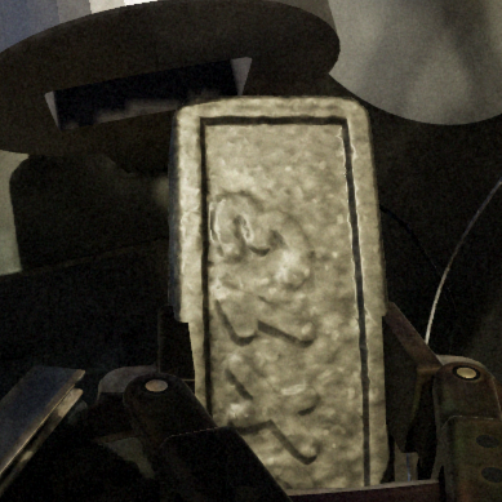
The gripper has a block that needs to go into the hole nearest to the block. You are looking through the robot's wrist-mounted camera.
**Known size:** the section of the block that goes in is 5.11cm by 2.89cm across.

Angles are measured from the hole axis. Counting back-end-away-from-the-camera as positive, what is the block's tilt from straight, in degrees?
-6 degrees
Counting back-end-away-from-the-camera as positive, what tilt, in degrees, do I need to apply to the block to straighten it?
6 degrees
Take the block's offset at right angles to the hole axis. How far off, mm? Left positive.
-29.6 mm
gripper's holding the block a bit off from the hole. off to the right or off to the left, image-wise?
to the right
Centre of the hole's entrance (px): (148, 95)
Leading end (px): (264, 113)
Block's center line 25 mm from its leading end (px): (270, 202)
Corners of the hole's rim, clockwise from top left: (40, 93), (253, 56), (240, 98), (59, 130)
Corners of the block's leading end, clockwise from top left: (184, 90), (357, 93), (331, 134), (180, 133)
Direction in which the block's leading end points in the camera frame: [-0.02, -0.98, 0.18]
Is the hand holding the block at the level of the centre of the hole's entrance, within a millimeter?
No
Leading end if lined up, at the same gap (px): (156, 135)
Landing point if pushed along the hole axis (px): (254, 73)
